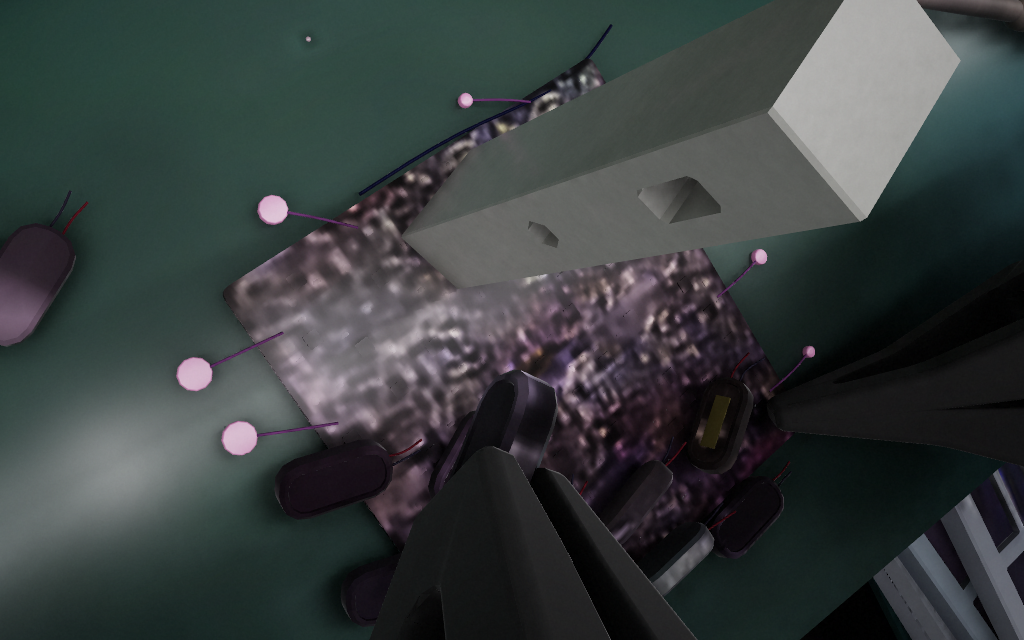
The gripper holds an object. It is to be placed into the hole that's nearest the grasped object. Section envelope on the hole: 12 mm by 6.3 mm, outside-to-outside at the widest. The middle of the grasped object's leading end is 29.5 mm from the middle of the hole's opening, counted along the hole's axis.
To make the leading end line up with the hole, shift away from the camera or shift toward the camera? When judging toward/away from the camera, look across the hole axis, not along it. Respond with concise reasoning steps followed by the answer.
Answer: Leading end at [530, 375], hole at [677, 201]
Gap along the axis ≈ 29.5 mm
Pushed straight in, it lands at [666, 181]
Its miss has a component of 10.1 px toward the camera
Scale that way ≈ 4.29 px/mm
Offset = 10.1 / 4.29 = 2.4 mm
So: away
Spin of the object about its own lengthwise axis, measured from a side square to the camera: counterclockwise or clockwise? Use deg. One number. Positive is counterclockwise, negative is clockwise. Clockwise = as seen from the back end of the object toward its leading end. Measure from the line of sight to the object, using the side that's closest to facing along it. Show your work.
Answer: Across its leading end, its midline runs from [511, 366] to [549, 384]
Square to the camera, that would run from [508, 367] to [552, 384]
So it's rolled about 26° clockwise
So: -26
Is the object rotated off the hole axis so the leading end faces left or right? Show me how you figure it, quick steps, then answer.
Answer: Leading end at [530, 375]
10 mm back along its center line: [497, 461]
If it were straight, that would be at [478, 449]
The difference has a component of 22.5 px right
At about 9.39 px/mm, that's 22.5 / 9.39 = 2.4 mm
Its back end leans asin(2.4 / 10) = 14° that way, so its leading end points left
So: left
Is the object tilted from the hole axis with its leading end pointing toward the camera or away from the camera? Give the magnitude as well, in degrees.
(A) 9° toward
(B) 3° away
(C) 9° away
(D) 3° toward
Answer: A
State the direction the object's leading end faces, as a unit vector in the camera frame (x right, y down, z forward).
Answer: [0.36, -0.92, 0.17]
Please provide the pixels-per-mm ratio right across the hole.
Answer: 8.2
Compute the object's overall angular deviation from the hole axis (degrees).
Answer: 16°
